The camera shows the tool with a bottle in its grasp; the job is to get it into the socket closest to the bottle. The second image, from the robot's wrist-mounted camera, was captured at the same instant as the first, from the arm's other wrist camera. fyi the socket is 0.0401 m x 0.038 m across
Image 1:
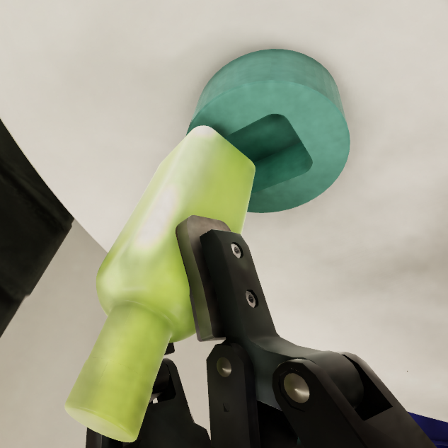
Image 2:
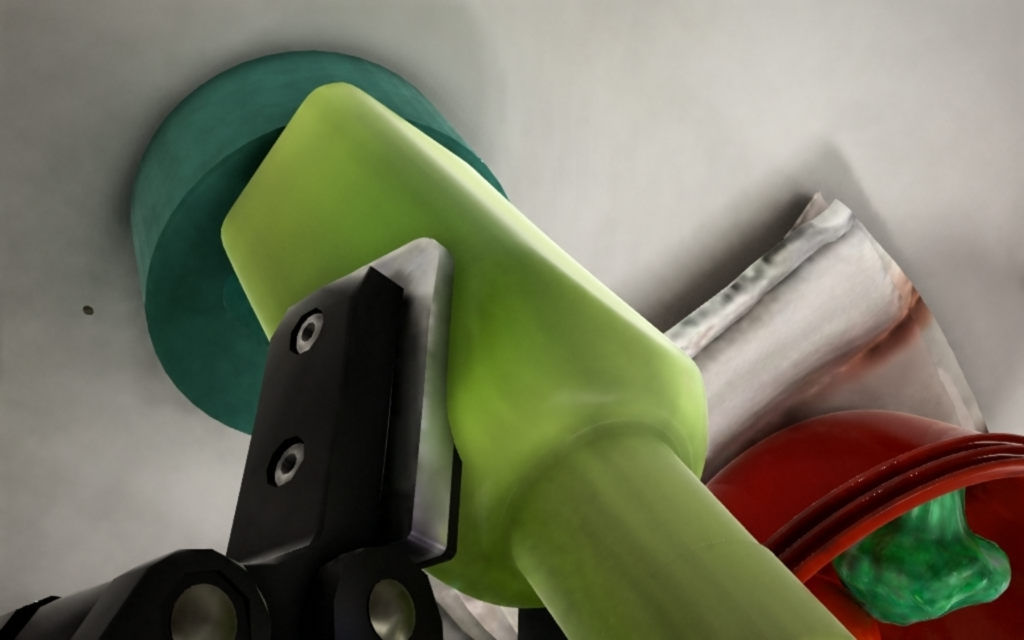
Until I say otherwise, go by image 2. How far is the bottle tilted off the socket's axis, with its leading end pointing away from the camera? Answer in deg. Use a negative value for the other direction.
2.3
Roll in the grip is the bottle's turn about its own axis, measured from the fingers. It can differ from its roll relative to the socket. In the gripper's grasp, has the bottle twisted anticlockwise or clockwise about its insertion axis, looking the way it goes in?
Anticlockwise
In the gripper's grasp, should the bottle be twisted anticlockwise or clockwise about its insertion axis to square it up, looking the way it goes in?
Clockwise
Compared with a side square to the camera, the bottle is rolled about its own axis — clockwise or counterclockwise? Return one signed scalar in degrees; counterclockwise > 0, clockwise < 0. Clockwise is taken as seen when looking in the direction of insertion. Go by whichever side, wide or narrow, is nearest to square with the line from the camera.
20.4
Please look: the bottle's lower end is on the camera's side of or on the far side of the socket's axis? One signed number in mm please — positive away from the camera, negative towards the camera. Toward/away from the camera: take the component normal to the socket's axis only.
-23.6
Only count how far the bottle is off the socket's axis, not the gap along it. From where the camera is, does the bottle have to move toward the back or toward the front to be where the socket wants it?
back
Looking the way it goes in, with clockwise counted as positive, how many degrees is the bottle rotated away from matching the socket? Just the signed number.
-15.7
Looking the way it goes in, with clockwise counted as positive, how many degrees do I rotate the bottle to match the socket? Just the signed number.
+15.7
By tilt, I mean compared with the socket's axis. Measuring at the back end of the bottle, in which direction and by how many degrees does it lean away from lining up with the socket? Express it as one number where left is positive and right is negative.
-3.4°
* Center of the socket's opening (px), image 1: (259, 157)
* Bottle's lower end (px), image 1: (204, 168)
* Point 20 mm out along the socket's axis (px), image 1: (257, 182)
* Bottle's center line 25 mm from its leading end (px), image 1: (193, 199)
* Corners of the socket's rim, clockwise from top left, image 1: (204, 147), (281, 107), (317, 168), (242, 197)
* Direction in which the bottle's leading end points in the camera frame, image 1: [0.35, -0.66, 0.66]
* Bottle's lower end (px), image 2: (355, 210)
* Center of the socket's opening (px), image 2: (347, 295)
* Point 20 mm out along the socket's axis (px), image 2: (373, 349)
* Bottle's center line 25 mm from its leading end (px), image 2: (400, 270)
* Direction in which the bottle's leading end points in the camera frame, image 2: [-0.41, -0.47, 0.78]
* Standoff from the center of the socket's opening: 12.1 mm
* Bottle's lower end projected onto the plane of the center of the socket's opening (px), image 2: (339, 182)
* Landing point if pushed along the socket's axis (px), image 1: (208, 154)
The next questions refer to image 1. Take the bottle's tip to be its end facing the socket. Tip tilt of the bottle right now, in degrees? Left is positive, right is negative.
-3.5°
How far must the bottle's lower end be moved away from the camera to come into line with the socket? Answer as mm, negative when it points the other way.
-1.6
